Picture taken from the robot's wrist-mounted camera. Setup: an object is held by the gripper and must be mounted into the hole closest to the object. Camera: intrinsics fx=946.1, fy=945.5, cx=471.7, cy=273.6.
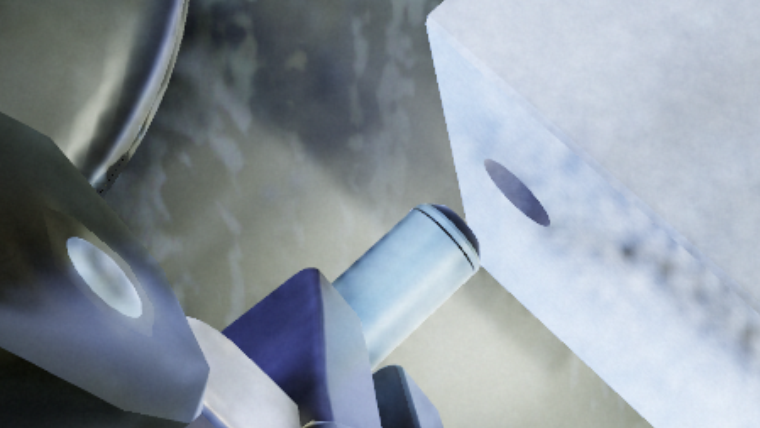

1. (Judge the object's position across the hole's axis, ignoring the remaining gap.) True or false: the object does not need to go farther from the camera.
False
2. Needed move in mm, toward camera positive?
-4.3 mm
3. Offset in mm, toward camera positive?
4.3 mm
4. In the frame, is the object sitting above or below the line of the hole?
Above
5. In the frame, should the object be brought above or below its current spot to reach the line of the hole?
Below
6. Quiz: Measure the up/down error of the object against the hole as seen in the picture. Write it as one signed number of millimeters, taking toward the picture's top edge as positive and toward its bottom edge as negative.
+1.7 mm
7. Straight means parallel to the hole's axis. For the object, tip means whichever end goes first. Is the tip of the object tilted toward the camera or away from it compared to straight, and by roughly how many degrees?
Away from the camera, 3°
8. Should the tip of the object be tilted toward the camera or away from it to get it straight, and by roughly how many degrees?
Toward the camera, 3°
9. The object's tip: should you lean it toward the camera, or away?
toward
